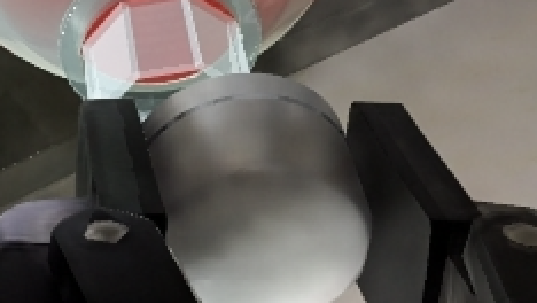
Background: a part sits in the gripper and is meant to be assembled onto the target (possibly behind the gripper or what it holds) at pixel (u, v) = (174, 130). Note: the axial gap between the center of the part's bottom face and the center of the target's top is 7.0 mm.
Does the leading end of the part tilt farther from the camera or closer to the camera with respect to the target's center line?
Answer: farther
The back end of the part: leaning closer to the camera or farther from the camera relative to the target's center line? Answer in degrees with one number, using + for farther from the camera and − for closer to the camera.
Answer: -4
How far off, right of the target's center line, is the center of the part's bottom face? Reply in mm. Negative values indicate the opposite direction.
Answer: 7.7
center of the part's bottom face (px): (235, 159)
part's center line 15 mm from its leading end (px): (252, 231)
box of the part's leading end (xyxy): [127, 71, 344, 238]
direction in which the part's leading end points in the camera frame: [-0.04, -0.62, 0.78]
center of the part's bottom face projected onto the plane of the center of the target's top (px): (228, 126)
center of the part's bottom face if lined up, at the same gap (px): (180, 162)
